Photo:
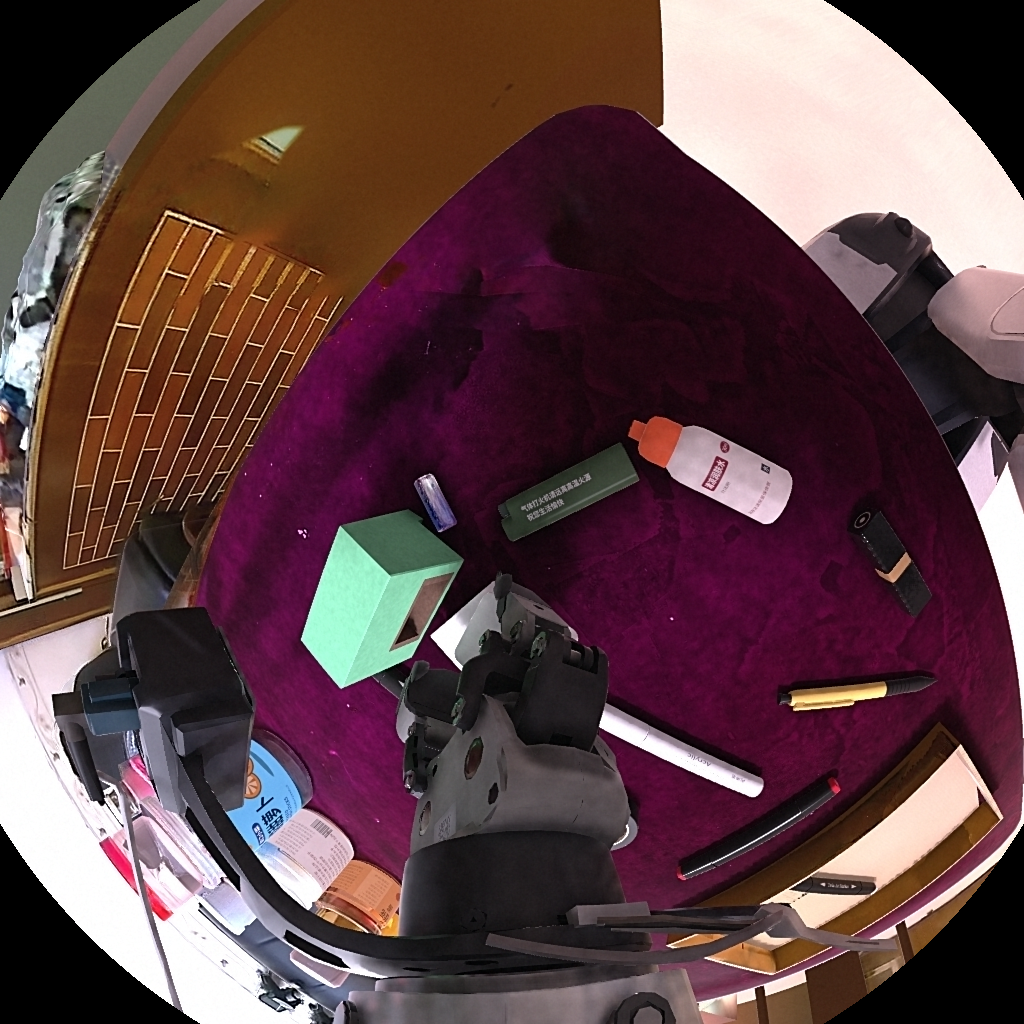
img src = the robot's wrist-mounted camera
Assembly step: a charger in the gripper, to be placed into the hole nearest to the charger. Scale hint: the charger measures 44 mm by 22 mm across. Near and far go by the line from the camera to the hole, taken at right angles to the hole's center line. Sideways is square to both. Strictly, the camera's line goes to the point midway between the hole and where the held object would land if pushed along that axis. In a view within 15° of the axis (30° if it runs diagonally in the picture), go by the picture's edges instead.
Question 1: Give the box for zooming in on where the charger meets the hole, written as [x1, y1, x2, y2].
[330, 440, 570, 680]
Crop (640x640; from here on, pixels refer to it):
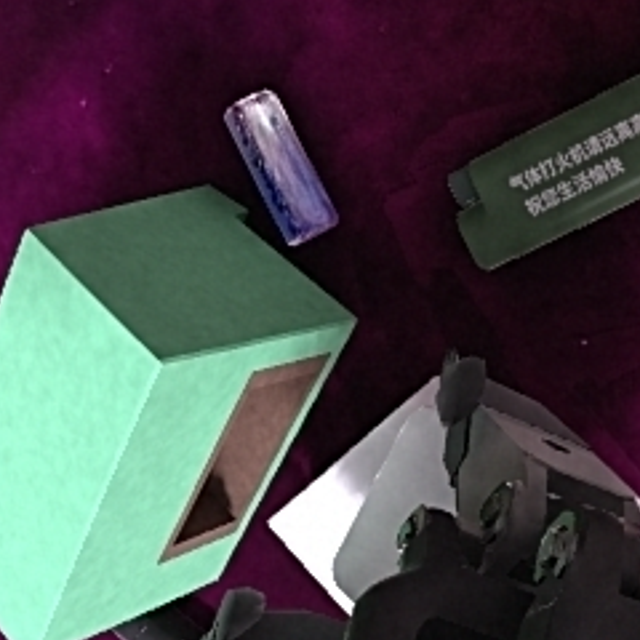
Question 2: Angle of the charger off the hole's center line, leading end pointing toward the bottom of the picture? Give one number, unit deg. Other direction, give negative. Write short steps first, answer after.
Leading end at (399, 479)
10 mm back along its center line: (438, 510)
If it were straight, that would be at (438, 512)
The difference has a component of 0.9 px toward the top of the picture
At about 5.21 px/mm, that's 0.9 / 5.21 = 0.2 mm
Its back end leans asin(0.2 / 10) = 1° that way, so its leading end points toward the bottom of the picture
=> 1
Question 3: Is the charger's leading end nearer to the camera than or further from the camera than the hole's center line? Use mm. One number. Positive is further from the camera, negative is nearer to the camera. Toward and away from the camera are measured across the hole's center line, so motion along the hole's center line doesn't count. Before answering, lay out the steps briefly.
Leading end at (399, 479), hole at (242, 460)
Gap along the axis ≈ 33.6 mm
Pushed straight in, it lands at (278, 375)
Its miss has a component of 30.5 px nearer to the camera
Scale that way ≈ 1.87 px/mm
Offset = 30.5 / 1.87 = 16.3 mm
=> -16.3
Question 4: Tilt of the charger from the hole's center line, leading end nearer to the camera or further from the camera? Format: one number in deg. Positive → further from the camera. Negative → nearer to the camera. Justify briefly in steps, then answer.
If it were straight, the charger would be seen about 74° from end-on
It's seen about 70° from end-on
Its back end leans 74 - 70 = 4° nearer to the camera, so its leading end points further from the camera
=> 4
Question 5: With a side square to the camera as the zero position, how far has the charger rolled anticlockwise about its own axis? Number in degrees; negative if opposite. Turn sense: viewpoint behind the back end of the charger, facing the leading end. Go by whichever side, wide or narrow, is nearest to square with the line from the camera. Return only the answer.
29
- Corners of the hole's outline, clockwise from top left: (250, 389), (316, 371), (236, 520), (171, 546)
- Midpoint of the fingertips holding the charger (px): (425, 510)
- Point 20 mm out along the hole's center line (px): (308, 520)
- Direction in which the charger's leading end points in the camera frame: [-0.76, -0.49, 0.42]
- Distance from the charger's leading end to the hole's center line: 24.6 mm
